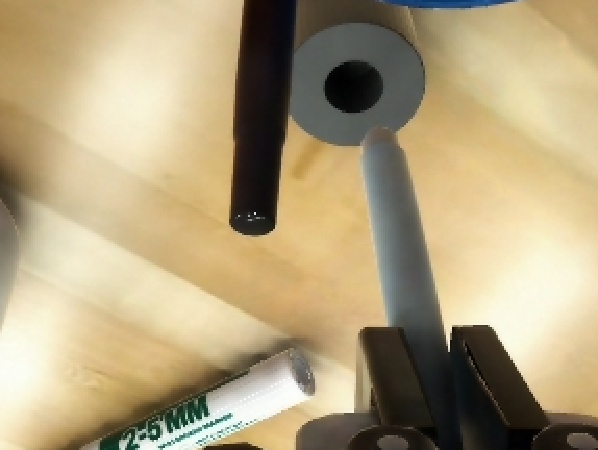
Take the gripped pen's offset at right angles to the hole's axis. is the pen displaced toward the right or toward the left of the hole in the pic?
toward the right
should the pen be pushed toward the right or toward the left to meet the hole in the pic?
toward the left
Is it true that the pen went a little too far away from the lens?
Yes
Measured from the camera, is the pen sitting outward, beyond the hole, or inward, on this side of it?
Outward
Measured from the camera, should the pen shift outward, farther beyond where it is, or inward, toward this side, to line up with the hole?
Inward
